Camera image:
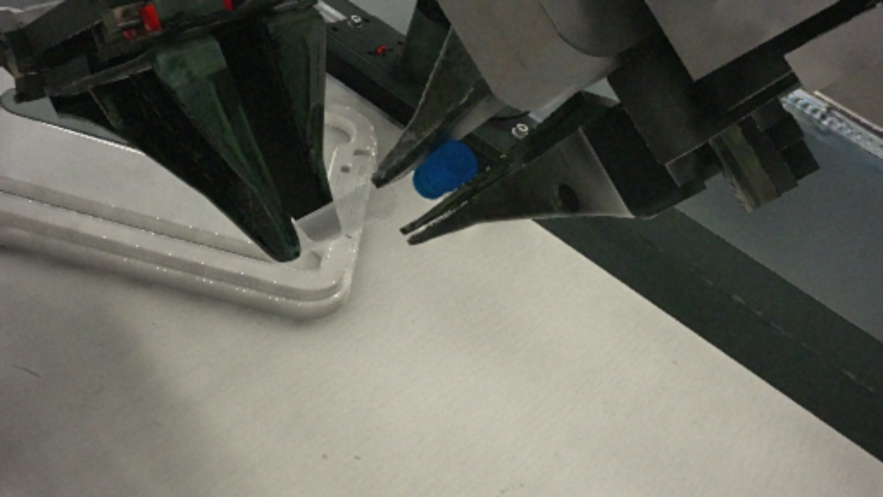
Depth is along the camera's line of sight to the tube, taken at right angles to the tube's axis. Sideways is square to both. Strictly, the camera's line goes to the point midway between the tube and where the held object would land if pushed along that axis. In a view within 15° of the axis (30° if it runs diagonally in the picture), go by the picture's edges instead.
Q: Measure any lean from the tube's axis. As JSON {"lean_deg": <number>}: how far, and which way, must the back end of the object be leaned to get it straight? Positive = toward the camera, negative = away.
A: {"lean_deg": 6}

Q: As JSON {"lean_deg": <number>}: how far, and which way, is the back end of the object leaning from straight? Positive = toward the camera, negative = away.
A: {"lean_deg": -6}

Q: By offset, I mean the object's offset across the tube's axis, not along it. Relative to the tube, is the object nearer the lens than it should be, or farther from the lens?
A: Farther

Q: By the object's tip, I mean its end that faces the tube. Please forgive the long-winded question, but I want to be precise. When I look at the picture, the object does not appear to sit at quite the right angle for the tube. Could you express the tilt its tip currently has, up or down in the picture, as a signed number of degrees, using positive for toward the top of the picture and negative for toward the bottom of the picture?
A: -7°

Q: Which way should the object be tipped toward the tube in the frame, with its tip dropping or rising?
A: rising
